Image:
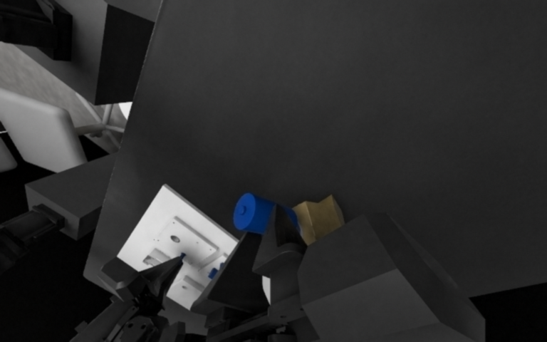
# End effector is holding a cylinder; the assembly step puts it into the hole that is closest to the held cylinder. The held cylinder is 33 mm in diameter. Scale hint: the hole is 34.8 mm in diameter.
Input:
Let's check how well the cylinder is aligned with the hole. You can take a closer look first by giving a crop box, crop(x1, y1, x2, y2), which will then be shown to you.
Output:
crop(220, 170, 340, 290)
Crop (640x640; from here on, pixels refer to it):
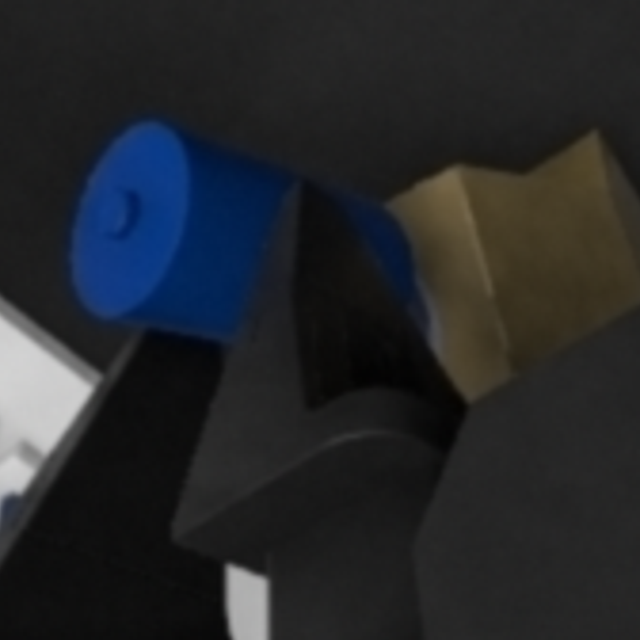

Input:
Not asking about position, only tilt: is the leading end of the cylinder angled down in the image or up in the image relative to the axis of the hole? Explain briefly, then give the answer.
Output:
Leading end at [353, 279]
50 mm back along its center line: [164, 225]
If it were straight, that would be at [144, 268]
The difference has a component of 42.2 px up in the image
At about 5.92 px/mm, that's 42.2 / 5.92 = 7.1 mm
Its back end leans asin(7.1 / 50) = 8° that way, so its leading end points down in the image
Answer: Down

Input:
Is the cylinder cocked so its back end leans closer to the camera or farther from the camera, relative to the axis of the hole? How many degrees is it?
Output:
5° closer
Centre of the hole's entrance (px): [372, 341]
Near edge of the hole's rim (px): [434, 345]
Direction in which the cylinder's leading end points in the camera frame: [0.71, 0.38, 0.60]
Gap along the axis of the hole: 8.2 mm
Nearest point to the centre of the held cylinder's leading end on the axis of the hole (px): [343, 341]
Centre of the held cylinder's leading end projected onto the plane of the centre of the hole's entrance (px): [381, 280]
